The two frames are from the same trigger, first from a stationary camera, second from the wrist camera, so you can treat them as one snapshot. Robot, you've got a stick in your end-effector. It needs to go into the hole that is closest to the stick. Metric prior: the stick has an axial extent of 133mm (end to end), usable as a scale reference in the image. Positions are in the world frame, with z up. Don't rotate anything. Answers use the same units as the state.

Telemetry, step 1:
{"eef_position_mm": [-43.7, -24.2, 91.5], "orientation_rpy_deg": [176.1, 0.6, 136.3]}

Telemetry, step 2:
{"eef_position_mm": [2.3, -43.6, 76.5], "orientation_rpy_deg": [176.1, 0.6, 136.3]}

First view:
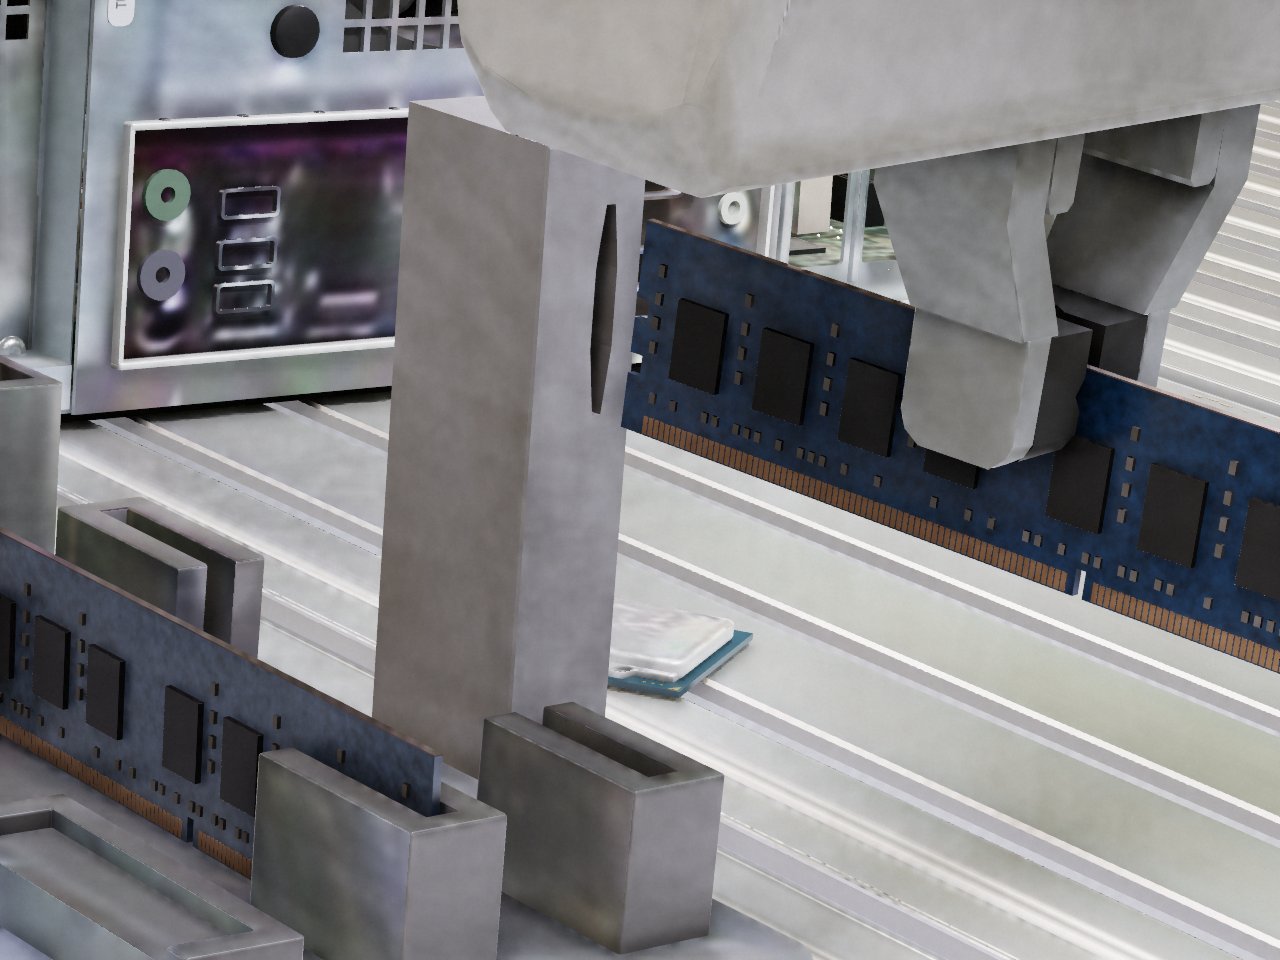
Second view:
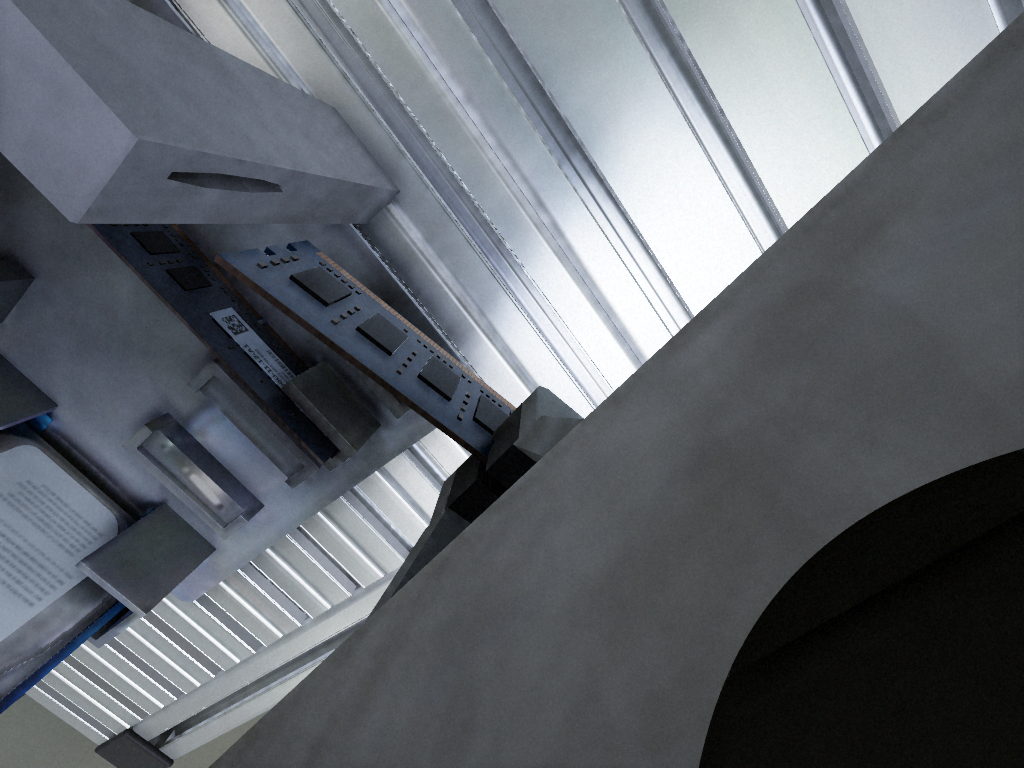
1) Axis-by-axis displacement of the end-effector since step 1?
[46.0, -19.4, -15.0]
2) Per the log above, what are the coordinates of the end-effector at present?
[2.3, -43.6, 76.5]
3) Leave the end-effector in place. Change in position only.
[0.0, 0.0, 0.0]
